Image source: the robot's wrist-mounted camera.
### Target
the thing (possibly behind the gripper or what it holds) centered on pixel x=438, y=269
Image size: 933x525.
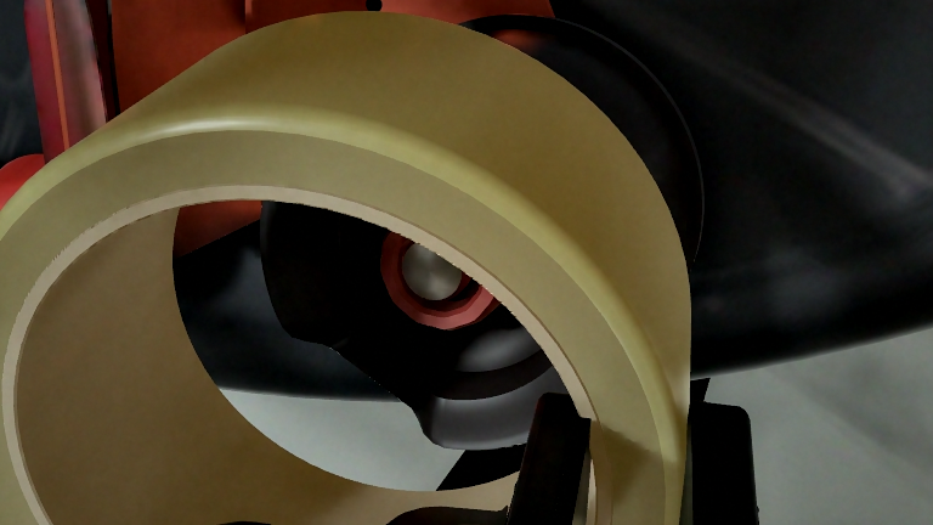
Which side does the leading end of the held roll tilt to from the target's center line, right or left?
left
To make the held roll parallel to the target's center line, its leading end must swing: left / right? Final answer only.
right
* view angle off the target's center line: 25°
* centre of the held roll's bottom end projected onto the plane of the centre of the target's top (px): [416, 281]
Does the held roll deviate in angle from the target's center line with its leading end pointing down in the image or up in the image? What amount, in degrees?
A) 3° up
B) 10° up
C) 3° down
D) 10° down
B
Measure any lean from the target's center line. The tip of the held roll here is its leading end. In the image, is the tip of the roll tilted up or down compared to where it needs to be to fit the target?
up
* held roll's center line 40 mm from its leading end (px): [316, 439]
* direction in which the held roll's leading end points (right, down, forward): [0.19, -0.43, 0.88]
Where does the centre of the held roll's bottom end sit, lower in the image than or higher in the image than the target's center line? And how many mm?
lower, 2.6 mm
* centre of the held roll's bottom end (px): [389, 302]
